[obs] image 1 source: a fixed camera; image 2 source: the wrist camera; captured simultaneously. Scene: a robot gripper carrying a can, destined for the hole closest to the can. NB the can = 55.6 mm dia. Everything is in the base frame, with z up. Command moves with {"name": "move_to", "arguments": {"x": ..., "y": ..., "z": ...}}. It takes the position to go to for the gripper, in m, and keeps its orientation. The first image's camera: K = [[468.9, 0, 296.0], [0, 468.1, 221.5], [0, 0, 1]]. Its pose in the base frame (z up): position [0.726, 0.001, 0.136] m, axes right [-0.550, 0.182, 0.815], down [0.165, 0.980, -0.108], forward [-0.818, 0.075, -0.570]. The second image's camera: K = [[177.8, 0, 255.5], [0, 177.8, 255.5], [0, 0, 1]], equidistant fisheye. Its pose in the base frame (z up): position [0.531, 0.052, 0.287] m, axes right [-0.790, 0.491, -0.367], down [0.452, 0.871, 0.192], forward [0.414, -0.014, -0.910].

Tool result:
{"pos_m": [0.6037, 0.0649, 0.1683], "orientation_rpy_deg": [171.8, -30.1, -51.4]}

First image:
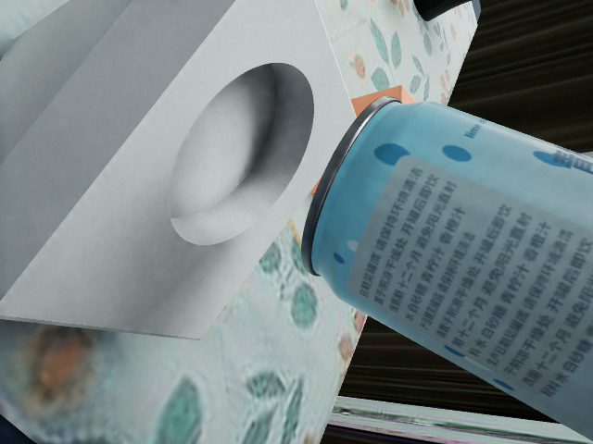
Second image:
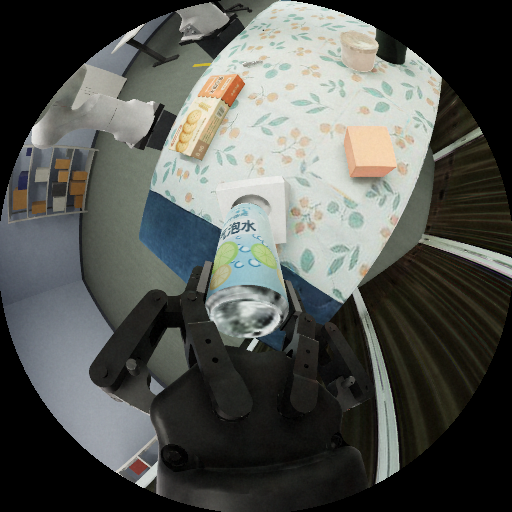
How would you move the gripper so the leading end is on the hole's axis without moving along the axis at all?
{"name": "move_to", "arguments": {"x": 0.6046, "y": 0.0725, "z": 0.1622}}
